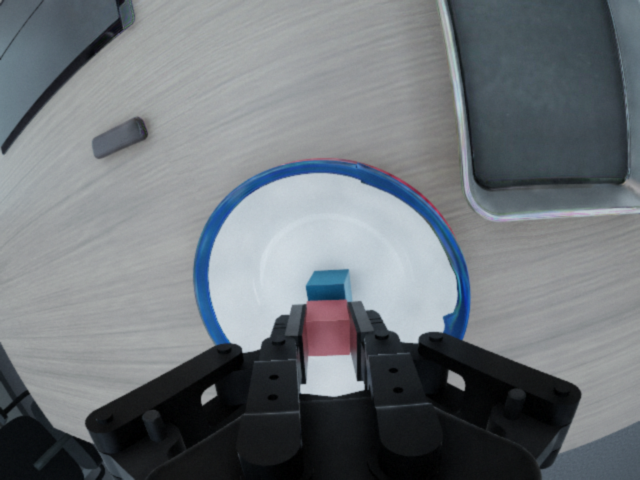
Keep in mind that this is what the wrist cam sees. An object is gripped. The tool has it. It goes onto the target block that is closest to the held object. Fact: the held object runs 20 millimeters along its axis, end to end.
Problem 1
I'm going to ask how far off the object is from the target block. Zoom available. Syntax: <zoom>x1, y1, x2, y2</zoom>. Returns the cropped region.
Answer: <zoom>270, 260, 380, 370</zoom>
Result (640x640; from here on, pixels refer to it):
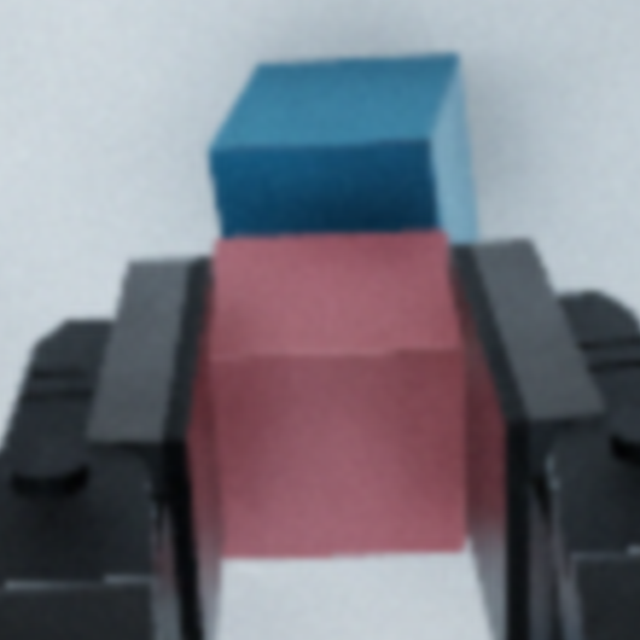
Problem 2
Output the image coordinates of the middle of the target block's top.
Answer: (330, 247)
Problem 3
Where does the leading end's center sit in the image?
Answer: (333, 331)
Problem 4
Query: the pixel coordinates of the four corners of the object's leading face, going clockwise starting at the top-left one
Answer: (212, 236), (448, 227), (448, 420), (224, 428)
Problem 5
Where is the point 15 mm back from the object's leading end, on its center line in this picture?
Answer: (338, 423)
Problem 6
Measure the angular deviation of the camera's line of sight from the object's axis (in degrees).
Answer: 30 degrees
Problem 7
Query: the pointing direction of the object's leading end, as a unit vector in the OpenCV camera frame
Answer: [-0.01, -0.29, 0.96]
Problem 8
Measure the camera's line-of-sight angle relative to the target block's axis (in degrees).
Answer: 30 degrees
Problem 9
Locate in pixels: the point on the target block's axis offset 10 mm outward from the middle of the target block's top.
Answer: (308, 302)
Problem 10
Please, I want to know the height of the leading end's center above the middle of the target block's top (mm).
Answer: 4.1 mm
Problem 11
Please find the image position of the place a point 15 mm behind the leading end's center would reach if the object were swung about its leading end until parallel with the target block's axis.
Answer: (299, 424)
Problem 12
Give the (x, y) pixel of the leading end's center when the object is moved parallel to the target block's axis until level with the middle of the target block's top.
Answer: (342, 308)
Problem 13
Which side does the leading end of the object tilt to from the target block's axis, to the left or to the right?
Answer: left
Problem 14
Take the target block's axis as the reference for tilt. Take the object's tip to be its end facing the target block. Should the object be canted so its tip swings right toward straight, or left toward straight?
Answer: Right
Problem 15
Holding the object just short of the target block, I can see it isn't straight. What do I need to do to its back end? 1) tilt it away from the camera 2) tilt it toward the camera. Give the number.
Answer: 1
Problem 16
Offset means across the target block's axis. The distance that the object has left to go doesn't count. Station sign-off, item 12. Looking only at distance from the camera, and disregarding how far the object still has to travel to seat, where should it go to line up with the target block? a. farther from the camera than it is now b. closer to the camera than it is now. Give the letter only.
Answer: b
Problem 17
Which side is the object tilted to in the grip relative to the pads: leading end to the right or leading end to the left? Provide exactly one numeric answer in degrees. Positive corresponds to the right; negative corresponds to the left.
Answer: 1
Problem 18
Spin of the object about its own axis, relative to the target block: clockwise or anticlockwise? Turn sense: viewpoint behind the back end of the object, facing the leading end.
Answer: clockwise
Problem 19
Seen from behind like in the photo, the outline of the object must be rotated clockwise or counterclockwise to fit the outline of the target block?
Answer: counterclockwise
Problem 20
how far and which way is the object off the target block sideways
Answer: 3.0 mm right
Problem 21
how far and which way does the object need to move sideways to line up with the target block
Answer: 3.0 mm left
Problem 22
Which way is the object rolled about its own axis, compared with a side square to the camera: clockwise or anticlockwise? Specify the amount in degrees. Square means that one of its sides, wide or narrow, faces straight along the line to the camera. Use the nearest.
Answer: clockwise, 1 degree
